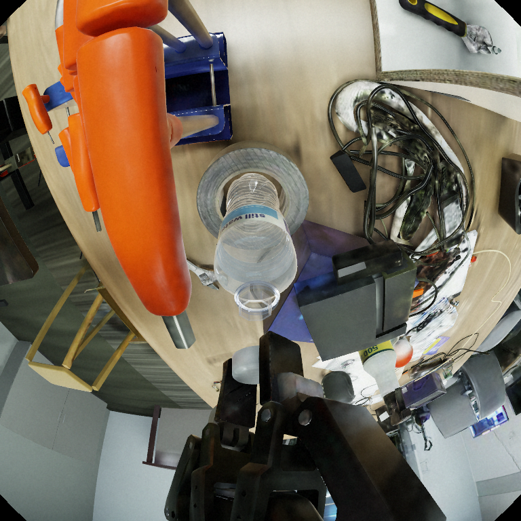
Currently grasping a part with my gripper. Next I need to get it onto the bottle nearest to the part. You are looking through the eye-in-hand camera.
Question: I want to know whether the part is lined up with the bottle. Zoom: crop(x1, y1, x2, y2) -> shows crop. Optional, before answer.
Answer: crop(200, 290, 330, 420)
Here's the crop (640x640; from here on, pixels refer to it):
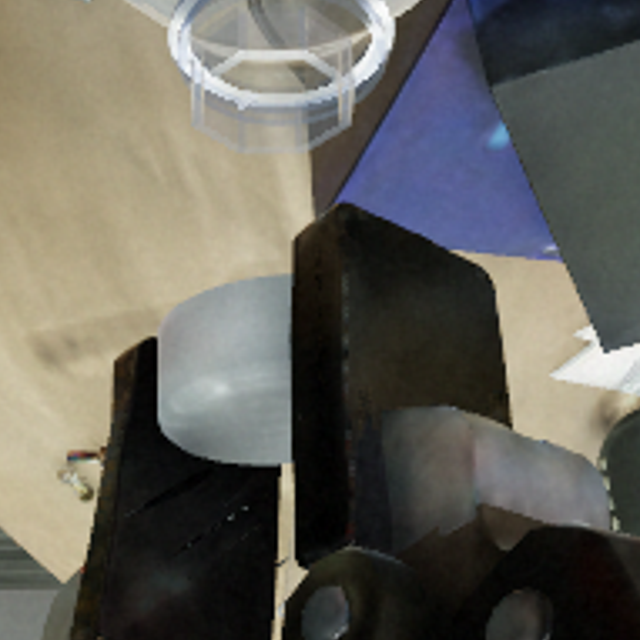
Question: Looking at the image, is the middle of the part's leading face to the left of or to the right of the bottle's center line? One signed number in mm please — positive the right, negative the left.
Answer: 0
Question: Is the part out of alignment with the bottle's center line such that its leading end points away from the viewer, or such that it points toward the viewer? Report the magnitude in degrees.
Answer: toward, 2.5 deg
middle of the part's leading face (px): [280, 332]
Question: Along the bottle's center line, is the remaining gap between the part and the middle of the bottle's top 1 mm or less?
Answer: no
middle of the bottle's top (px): [271, 105]
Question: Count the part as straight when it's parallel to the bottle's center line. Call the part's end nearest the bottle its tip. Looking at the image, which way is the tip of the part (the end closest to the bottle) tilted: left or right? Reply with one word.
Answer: left
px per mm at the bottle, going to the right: 8.0
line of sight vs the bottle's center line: 50.2 deg
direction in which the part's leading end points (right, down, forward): [-0.11, -0.65, 0.75]
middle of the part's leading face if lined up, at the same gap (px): [278, 333]
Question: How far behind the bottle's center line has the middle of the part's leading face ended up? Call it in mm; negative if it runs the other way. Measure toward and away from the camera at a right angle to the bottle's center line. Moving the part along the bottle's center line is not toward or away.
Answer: 0
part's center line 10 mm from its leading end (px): [290, 415]
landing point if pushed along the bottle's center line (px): [273, 105]
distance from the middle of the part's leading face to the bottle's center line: 0 mm
